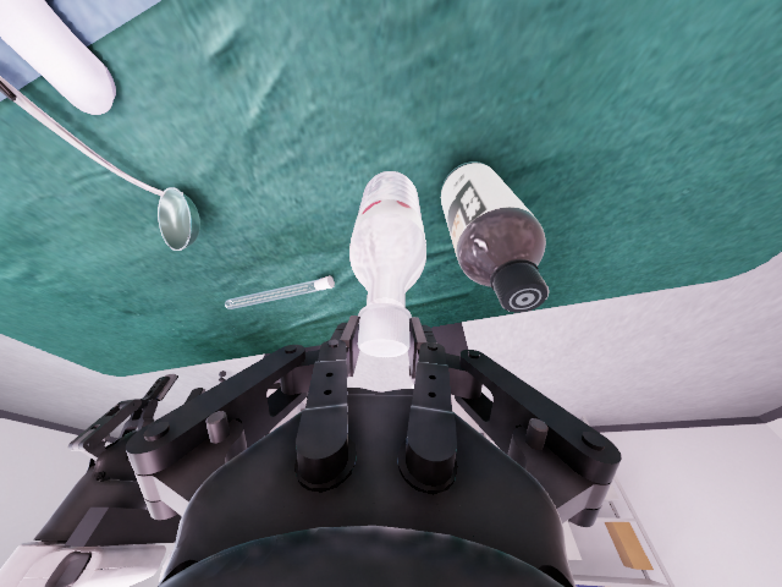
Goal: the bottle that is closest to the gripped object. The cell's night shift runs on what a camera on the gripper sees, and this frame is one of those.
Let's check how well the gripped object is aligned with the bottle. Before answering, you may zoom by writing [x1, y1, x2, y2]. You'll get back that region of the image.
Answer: [320, 270, 450, 400]
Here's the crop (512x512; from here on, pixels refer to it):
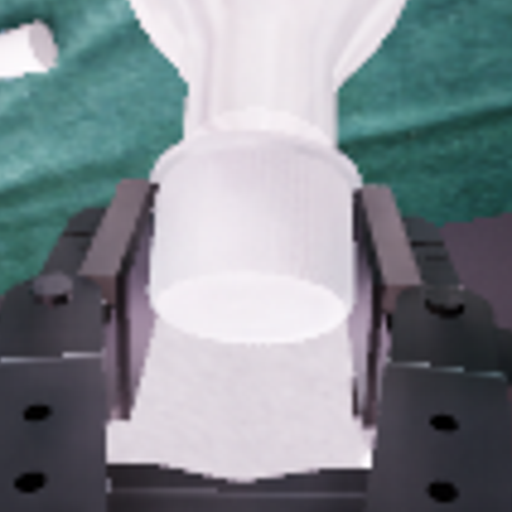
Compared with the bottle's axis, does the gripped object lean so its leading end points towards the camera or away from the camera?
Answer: Towards
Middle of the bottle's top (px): [258, 162]
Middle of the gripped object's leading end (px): [256, 184]
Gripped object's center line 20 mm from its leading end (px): [251, 298]
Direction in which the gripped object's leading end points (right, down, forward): [0.02, -0.82, 0.57]
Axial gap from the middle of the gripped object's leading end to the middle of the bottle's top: 5 mm
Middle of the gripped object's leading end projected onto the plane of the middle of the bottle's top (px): [257, 160]
